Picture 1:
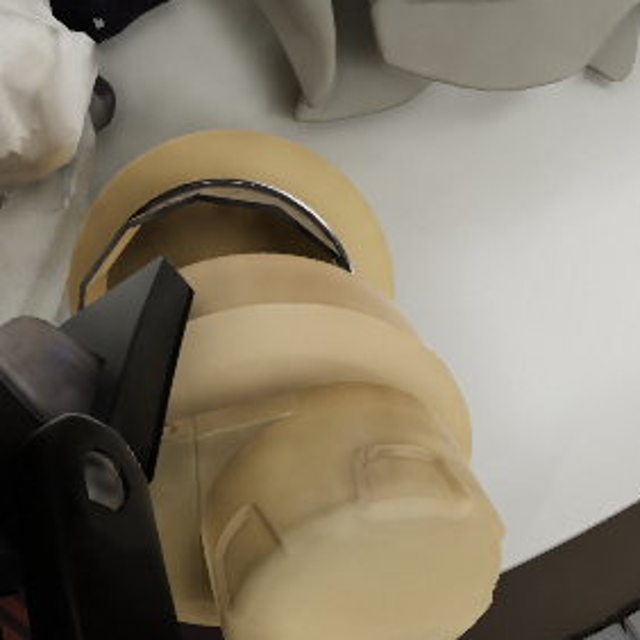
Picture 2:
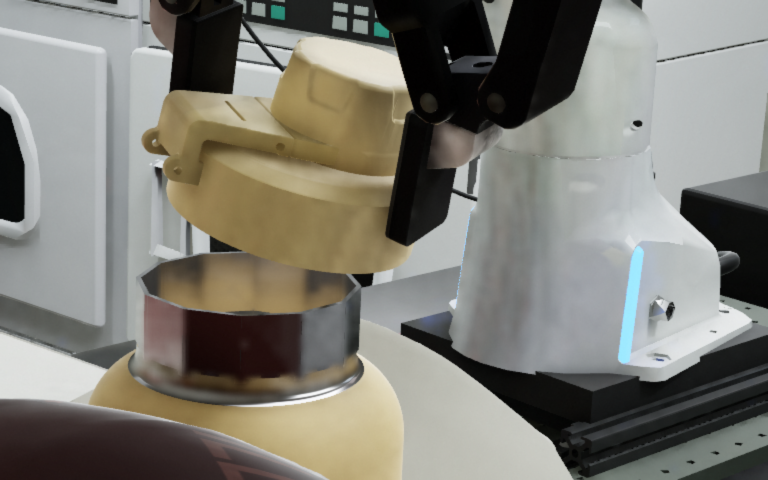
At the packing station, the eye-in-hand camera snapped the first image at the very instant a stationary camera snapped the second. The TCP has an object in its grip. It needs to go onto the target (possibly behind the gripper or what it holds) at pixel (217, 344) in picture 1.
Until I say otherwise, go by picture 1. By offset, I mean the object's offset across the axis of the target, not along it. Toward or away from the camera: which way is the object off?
Away from the camera

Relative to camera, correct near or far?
Near

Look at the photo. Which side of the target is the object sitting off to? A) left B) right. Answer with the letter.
B

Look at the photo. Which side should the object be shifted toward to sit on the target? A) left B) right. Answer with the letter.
A

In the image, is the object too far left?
No

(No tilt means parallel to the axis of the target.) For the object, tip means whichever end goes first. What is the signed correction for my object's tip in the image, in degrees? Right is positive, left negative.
11°

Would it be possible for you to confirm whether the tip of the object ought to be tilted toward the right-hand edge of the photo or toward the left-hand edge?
It ought to be tilted toward the right-hand edge.

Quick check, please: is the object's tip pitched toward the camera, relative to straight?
Yes

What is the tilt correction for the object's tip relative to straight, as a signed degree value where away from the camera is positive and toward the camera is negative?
+9°

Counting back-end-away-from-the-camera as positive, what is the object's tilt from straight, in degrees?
9 degrees
